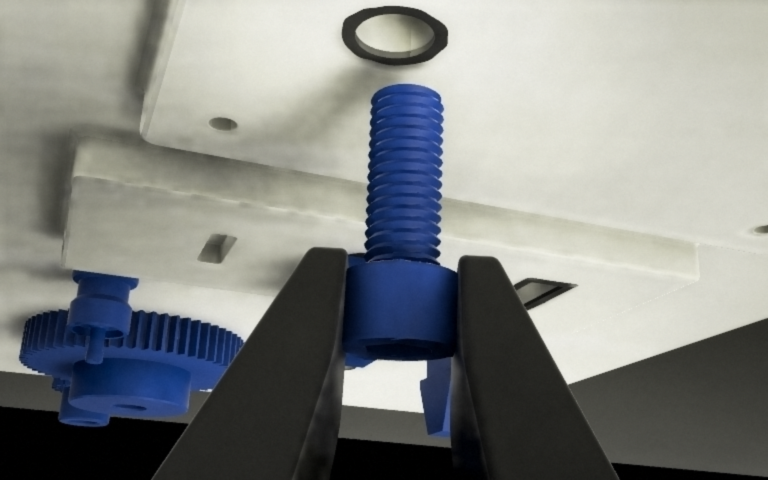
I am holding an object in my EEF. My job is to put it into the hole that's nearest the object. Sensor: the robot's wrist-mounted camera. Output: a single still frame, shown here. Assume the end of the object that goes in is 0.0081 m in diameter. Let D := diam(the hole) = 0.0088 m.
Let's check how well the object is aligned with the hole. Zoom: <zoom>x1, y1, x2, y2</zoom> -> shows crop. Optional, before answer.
<zoom>230, 0, 660, 430</zoom>
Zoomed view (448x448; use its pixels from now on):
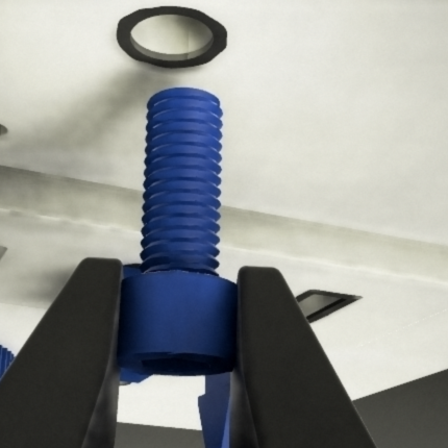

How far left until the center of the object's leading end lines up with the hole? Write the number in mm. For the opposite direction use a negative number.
1.6

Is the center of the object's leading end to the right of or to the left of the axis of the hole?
right

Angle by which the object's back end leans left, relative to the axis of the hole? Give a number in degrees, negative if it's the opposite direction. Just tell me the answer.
0.2

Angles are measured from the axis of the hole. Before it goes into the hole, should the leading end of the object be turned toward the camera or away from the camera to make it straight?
away

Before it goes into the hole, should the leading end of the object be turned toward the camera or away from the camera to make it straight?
away

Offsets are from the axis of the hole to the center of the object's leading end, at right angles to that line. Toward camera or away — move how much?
3.7 mm toward the camera.

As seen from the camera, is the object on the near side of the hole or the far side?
far

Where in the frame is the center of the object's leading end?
[184, 104]

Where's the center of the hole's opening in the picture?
[171, 38]

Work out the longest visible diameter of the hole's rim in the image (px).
83 px

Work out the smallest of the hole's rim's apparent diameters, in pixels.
46 px

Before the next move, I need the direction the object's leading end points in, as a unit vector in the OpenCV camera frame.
[0.04, -0.96, 0.29]

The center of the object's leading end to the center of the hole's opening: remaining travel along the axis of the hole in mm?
5.8 mm

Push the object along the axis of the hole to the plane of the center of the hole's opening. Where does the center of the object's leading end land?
[186, 57]

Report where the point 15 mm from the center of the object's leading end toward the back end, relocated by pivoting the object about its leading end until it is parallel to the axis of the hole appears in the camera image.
[181, 234]
